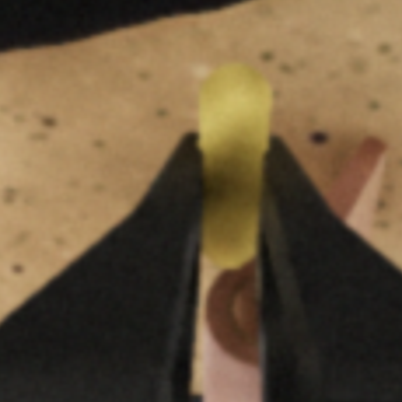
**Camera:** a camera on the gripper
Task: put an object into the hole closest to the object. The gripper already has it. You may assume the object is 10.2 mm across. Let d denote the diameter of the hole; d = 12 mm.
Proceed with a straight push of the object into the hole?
Not yet. Tilt the object's back end 6° towards the camera, pivoting on its leading end. Shift the object 7.4 mm right and 4.5 mm towards the camera. Then guide it straight in.
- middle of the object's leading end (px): (228, 254)
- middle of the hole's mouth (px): (270, 309)
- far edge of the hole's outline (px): (271, 278)
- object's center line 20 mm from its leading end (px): (232, 170)
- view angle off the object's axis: 39°
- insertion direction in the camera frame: [-0.02, 0.66, 0.75]
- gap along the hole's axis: 9.0 mm
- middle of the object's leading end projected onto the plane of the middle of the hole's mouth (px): (227, 283)
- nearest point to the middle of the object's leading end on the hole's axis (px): (272, 280)
